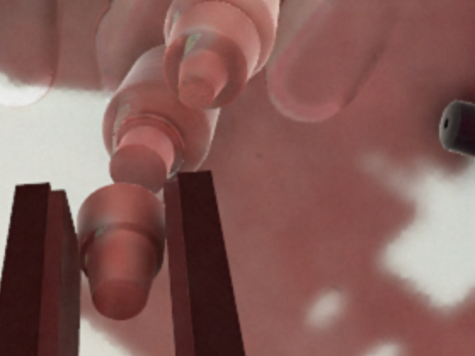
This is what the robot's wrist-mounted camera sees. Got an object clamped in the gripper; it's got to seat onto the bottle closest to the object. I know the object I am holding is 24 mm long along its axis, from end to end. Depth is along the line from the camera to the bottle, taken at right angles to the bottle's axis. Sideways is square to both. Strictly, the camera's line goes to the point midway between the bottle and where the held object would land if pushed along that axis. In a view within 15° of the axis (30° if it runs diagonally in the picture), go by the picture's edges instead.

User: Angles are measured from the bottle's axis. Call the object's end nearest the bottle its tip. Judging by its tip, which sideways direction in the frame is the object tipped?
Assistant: Left

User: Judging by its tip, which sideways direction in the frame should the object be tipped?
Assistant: Right

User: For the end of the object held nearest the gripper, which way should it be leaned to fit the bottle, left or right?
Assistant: left

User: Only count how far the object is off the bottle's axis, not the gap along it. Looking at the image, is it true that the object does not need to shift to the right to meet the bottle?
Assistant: Yes

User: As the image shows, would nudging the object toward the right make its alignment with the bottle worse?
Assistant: Yes

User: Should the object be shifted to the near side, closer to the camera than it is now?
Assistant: Yes

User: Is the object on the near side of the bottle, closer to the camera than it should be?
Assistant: No
